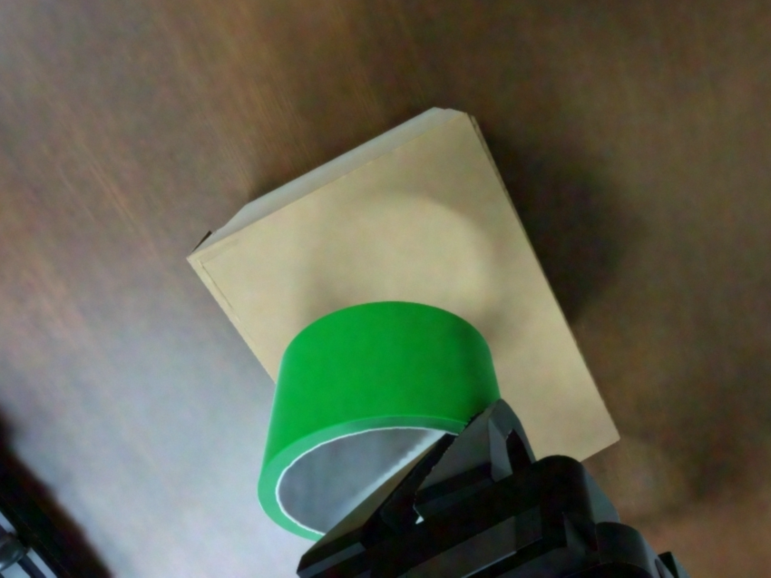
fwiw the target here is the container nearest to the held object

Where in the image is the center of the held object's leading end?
(388, 376)
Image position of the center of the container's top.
(430, 362)
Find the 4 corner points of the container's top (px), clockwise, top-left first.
(180, 259), (467, 109), (623, 441), (401, 560)
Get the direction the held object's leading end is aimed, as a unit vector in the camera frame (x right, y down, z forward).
[-0.12, -0.60, 0.79]
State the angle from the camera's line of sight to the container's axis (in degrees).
30.9
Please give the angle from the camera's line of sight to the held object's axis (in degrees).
52.6
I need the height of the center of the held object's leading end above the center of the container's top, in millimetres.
22.7
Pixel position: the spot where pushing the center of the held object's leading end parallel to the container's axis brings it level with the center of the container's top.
(386, 350)
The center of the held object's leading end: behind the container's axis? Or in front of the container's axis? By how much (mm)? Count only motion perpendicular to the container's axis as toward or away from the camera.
10.5 mm in front
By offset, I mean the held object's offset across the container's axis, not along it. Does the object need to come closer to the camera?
No.
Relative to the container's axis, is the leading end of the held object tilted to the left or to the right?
Right
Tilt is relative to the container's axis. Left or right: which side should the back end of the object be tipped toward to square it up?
Right
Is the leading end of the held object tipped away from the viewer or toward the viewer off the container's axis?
Toward
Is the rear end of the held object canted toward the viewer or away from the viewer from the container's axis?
Away
